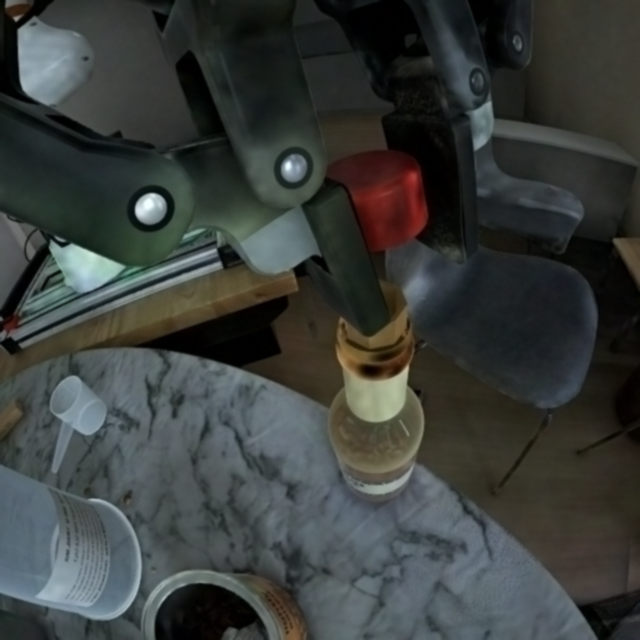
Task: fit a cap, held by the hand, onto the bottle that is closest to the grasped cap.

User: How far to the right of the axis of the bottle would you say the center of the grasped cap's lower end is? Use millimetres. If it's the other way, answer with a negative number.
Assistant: 2.2

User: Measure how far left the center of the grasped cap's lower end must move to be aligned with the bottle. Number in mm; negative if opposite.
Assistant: 2.2

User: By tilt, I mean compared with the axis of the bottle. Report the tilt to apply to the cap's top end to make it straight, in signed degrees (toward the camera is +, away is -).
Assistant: -2°

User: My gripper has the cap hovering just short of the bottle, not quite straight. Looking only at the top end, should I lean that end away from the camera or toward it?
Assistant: Away from the camera.

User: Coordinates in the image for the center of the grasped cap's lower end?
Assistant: [376, 220]

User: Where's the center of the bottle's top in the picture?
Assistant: [373, 300]

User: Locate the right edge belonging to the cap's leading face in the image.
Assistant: [427, 211]

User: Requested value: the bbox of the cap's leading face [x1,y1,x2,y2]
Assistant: [327, 195, 427, 252]

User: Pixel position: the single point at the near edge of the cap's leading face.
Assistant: [379, 251]

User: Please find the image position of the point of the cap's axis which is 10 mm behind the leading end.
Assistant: [366, 184]

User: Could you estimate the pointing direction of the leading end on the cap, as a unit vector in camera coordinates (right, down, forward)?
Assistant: [0.32, 0.64, 0.71]

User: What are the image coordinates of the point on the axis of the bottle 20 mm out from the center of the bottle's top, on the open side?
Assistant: [369, 244]

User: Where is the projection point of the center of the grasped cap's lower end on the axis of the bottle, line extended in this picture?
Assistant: [367, 221]

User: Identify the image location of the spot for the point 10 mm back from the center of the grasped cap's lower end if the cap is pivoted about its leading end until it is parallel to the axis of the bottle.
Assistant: [373, 182]

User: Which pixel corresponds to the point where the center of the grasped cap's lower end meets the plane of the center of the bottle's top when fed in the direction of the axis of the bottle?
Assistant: [381, 300]
